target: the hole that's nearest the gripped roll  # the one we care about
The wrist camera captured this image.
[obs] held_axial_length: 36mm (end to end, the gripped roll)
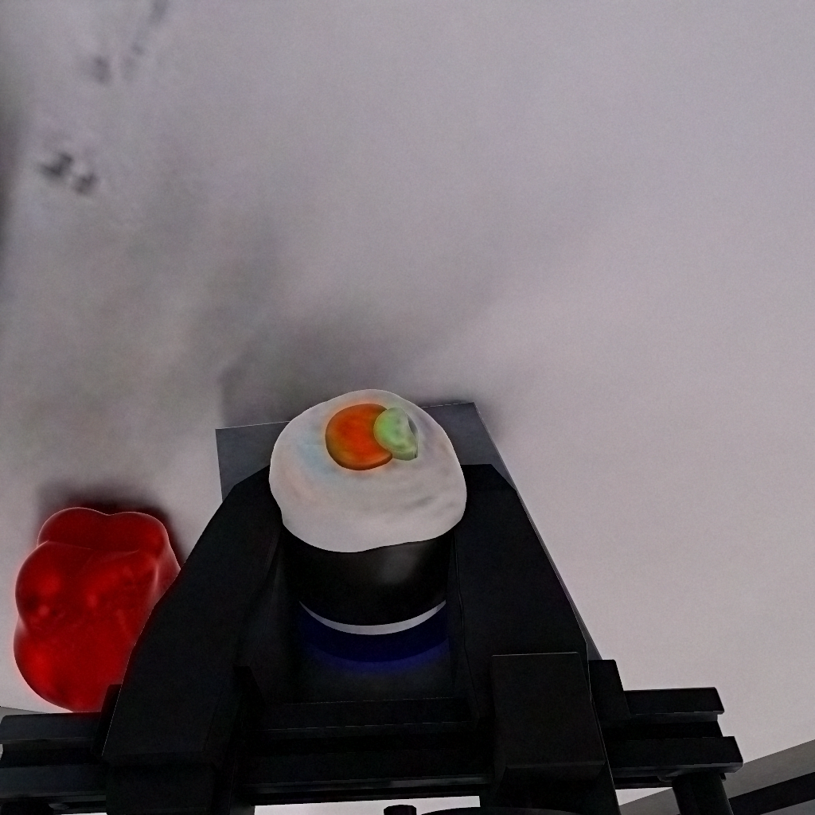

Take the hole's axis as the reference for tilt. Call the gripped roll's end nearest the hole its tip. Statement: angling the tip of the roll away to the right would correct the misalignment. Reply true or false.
false
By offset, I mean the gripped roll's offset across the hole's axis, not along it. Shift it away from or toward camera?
Toward
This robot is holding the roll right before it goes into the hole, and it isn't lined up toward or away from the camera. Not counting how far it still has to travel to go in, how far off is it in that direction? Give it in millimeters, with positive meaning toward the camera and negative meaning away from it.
-2 mm
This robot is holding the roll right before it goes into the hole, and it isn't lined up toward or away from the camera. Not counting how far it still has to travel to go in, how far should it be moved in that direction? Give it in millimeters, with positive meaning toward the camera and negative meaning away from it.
+2 mm
